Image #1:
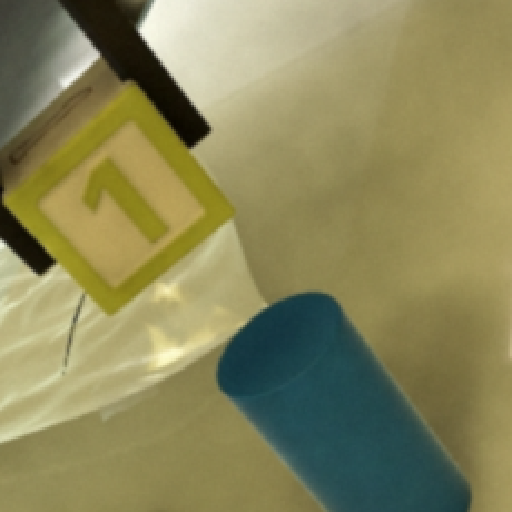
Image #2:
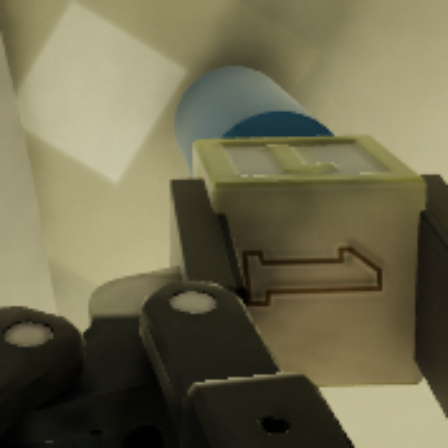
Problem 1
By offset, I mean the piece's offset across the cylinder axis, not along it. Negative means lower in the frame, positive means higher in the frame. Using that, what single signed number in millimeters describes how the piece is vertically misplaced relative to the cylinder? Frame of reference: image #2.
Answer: +2 mm

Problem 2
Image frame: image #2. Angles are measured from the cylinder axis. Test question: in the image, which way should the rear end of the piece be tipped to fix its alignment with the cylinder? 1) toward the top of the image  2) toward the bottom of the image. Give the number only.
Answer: 2

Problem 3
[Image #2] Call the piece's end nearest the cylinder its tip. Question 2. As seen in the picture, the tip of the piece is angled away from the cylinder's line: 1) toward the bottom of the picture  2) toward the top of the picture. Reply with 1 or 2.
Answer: 1

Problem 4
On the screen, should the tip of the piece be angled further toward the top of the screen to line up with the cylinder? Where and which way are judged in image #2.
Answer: Yes

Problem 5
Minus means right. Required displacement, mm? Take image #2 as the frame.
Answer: -5 mm

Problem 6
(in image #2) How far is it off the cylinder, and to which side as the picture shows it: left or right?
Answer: 5 mm to the left

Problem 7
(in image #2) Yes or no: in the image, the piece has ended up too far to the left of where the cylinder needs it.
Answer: Yes
